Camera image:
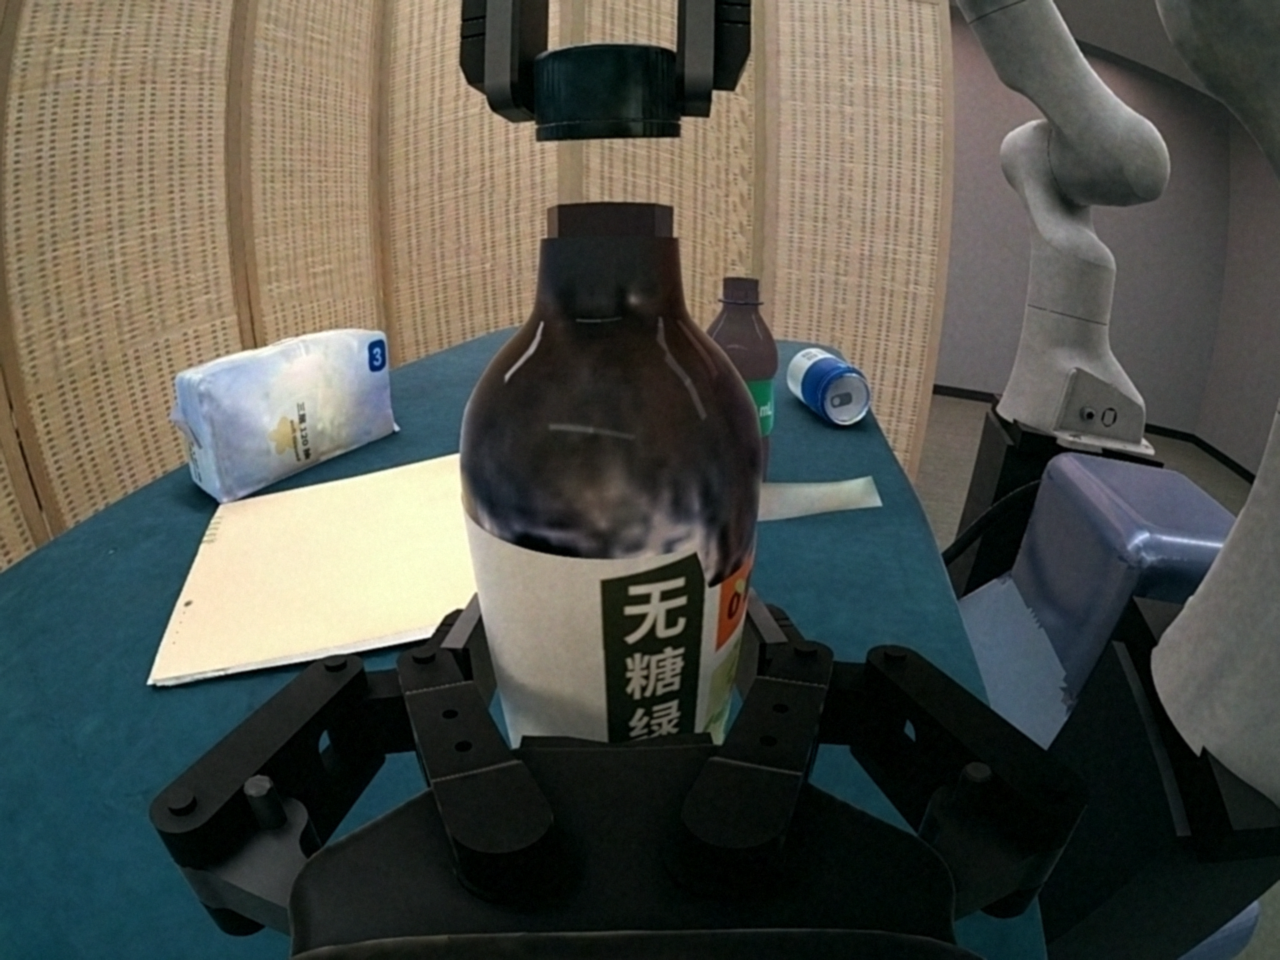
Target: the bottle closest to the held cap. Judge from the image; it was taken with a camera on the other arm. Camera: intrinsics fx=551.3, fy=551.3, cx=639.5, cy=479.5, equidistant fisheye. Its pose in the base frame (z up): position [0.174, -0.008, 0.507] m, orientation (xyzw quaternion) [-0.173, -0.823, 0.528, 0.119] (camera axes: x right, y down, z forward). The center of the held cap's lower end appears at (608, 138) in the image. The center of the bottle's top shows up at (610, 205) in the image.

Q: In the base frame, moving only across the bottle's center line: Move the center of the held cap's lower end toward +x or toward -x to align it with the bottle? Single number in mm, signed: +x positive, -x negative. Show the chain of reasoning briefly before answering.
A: Move to the right ≈ 0.5 mm, along [-0.93, 0.36, 0.00]
Move away from the viewer ≈ -8.3 mm, along [-0.36, -0.93, 0.00]
x: 0.5 × -0.93 + -8.3 × -0.36 = 2.5 mm
Answer: +2.5

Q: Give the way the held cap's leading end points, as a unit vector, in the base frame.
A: [-0.09, -0.15, -0.98]

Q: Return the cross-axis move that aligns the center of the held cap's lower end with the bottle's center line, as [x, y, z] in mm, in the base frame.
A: [2.5, 8.0, 0.0]

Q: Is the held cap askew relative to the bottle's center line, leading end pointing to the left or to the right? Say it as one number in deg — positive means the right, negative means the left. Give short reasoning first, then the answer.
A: Leading end at (608, 138)
10 mm back along its center line: (607, 93)
If it were straight, that would be at (608, 94)
The difference has a component of 1.6 px to the left
At about 4.89 px/mm, that's 1.6 / 4.89 = 0.3 mm
Its top leans asin(0.3 / 10) = 2° that way, so its leading end points to the right
Answer: +2

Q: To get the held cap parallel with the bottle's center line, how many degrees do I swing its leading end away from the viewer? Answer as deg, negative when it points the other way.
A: -10
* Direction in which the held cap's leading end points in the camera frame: [0.01, 0.82, 0.57]
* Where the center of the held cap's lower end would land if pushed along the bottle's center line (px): (607, 208)
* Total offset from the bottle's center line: 8.3 mm
